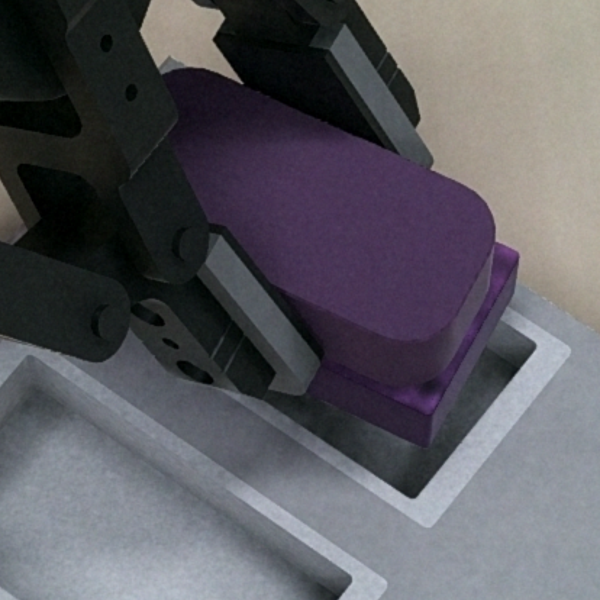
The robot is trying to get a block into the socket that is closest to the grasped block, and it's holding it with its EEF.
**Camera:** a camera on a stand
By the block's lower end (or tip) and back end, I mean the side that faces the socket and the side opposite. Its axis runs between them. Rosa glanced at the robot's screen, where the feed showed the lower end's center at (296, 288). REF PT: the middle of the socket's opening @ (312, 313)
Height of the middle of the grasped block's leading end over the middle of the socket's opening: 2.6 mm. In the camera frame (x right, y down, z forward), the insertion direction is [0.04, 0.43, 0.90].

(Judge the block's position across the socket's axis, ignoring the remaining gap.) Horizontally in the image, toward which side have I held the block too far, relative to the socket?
The left.
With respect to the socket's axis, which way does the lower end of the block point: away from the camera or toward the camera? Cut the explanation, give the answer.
away
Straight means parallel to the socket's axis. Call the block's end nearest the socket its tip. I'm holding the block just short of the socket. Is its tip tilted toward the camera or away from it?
Away from the camera.
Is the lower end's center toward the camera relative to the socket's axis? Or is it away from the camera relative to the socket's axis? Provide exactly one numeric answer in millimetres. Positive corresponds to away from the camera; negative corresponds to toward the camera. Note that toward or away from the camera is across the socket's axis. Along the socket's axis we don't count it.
3.3
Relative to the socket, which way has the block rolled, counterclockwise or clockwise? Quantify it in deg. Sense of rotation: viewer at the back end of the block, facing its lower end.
counterclockwise, 10°
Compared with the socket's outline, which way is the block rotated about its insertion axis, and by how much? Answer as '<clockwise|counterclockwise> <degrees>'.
counterclockwise 10
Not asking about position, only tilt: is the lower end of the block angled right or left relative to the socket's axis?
left
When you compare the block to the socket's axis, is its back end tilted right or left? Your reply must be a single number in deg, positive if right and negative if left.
2
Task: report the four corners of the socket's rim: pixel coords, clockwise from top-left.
(216, 133), (539, 344), (413, 503), (89, 282)
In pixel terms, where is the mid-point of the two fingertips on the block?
(306, 247)
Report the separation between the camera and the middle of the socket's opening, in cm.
53.5 cm
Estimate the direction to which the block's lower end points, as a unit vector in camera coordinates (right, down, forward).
[0.01, 0.41, 0.91]
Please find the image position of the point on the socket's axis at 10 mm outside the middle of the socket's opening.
(311, 286)
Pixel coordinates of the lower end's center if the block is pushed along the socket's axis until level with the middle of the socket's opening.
(297, 295)
